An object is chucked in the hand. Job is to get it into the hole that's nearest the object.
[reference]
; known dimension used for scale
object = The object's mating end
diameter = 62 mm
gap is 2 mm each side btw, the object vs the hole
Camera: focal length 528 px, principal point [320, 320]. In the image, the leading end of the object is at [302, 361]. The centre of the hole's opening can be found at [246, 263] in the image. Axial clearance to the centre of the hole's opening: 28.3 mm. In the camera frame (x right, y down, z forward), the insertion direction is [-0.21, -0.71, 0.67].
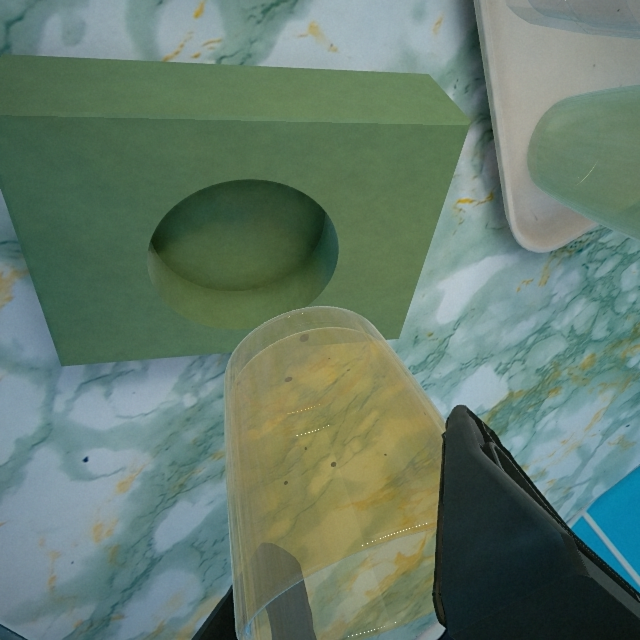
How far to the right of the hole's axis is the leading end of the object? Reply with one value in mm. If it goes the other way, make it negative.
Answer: 11.5

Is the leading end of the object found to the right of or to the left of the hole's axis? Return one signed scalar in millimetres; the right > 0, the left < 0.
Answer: 11.5

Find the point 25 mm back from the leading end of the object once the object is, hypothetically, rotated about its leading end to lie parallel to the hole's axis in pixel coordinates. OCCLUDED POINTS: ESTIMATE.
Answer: [318, 421]

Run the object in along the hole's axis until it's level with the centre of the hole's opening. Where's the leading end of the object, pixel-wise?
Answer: [288, 306]

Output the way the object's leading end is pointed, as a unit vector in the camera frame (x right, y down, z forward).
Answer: [-0.29, -0.68, 0.67]

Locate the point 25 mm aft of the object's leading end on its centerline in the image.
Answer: [323, 419]

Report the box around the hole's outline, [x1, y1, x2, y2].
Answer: [147, 179, 338, 329]

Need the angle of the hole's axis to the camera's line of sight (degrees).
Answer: 39.9

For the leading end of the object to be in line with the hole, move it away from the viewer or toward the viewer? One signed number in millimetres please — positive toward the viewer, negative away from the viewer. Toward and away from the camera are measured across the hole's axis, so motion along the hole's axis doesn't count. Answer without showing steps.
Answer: 25.0

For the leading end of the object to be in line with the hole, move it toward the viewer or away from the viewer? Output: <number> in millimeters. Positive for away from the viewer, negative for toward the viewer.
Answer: -25.0

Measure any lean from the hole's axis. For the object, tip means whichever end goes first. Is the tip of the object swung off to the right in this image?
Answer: No.

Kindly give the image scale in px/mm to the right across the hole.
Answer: 2.9

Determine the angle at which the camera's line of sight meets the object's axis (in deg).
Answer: 51.4

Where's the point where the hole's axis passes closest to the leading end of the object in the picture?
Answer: [257, 321]

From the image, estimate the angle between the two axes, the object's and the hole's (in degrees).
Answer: 4.5
